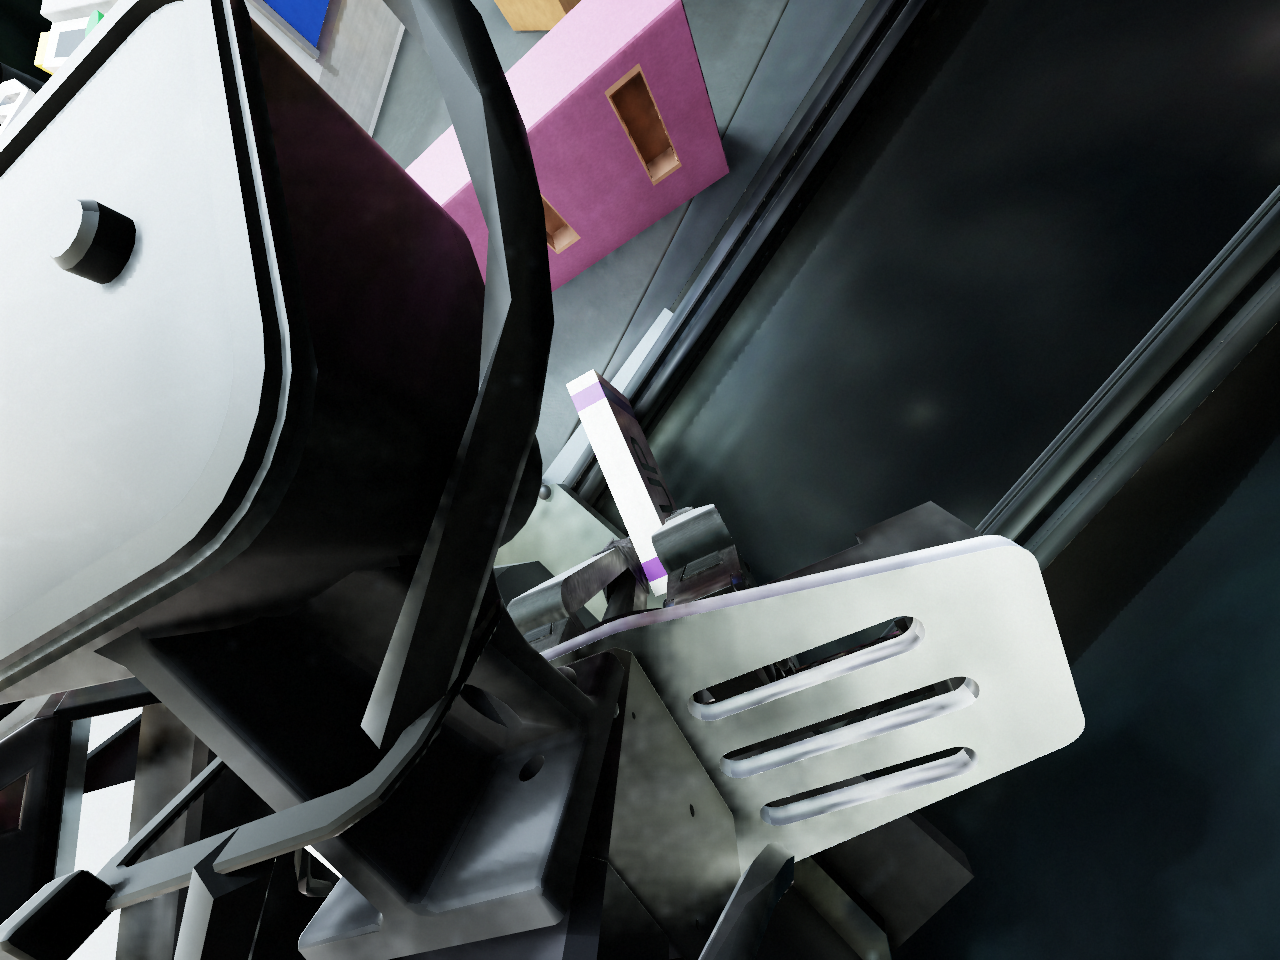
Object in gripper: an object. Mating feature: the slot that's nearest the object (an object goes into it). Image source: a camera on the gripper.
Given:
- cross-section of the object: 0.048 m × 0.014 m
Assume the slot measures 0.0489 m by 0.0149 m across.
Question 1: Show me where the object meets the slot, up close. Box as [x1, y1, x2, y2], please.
[230, 60, 730, 560]
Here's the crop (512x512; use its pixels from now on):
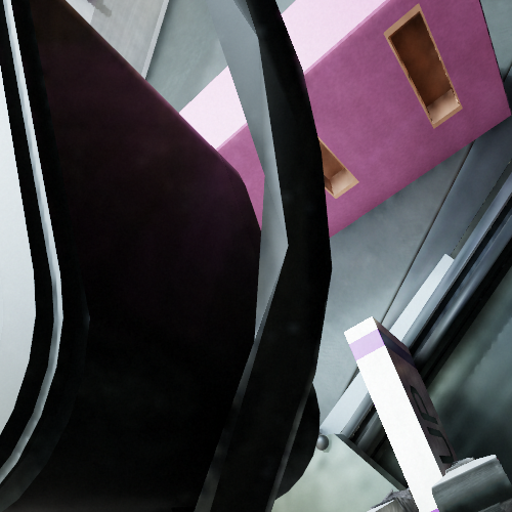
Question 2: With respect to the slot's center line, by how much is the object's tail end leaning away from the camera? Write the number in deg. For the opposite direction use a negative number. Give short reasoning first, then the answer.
If it were straight, the object would be seen about 65° from end-on
It's seen about 66° from end-on
Its tail end leans 66 - 65 = 1° farther from the camera, so its leading end points closer to the camera
=> +1
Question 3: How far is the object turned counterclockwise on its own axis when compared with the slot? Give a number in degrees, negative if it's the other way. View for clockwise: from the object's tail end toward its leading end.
-8
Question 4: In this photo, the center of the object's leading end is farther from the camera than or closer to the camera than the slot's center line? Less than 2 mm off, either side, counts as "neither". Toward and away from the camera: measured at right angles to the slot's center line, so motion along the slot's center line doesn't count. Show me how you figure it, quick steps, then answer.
Leading end at [378, 340], slot at [317, 159]
Gap along the axis ≈ 98.2 mm
Pushed straight in, it lands at [321, 171]
Its miss has a component of 12.5 px farther from the camera
Scale that way ≈ 1.67 px/mm
Offset = 12.5 / 1.67 = 7.5 mm
=> farther
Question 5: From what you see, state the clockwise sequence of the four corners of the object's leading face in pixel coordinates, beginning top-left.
[343, 332], [372, 315], [407, 346], [384, 359]
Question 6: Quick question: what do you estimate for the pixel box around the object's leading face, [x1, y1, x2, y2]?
[343, 315, 407, 359]
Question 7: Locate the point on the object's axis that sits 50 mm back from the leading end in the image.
[420, 436]
